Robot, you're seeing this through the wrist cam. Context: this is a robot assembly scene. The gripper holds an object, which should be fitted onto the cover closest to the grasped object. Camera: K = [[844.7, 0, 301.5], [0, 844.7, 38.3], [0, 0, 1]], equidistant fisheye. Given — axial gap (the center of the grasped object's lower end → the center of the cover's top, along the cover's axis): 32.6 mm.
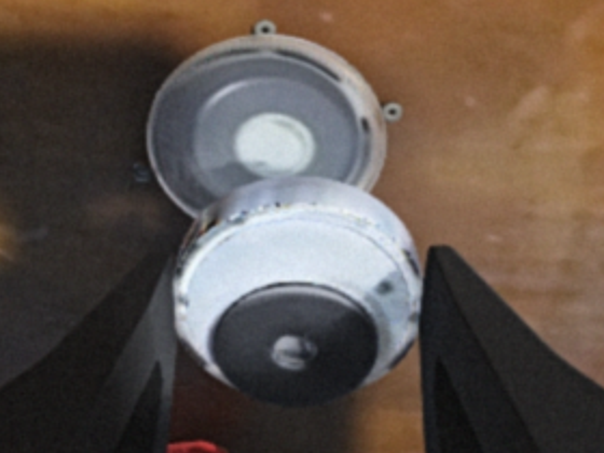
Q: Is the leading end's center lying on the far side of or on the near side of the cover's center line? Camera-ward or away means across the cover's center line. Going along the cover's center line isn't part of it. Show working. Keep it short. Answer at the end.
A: Leading end at [298, 281], cover at [271, 153]
Gap along the axis ≈ 32.6 mm
Pushed straight on, it lands at [302, 166]
Its miss has a component of 11.5 px to the far side
Scale that way ≈ 4.9 px/mm
Offset = 11.5 / 4.9 = 2.3 mm
Final answer: Far side

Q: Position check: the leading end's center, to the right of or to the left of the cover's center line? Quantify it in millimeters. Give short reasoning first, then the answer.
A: Leading end at [298, 281], cover at [271, 153]
Gap along the axis ≈ 32.6 mm
Pushed straight on, it lands at [302, 166]
Its miss has a component of 31.5 px right
Scale that way ≈ 5.69 px/mm
Offset = 31.5 / 5.69 = 5.5 mm
Final answer: 5.5 mm right

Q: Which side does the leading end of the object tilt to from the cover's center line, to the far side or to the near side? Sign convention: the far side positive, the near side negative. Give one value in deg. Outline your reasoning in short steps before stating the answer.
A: If it were straight, the object would be seen about 38° from end-on
It's seen about 36° from end-on
Its tail end leans 38 - 36 = 2° to the near side, so its leading end points to the far side
Final answer: 2

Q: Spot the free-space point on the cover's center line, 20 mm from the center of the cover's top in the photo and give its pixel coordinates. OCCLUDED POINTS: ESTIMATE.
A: [265, 216]

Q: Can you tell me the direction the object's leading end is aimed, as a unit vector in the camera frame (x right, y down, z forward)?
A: [0.00, -0.34, 0.94]

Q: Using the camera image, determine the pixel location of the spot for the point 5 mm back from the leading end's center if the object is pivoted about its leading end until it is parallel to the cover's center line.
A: [297, 303]
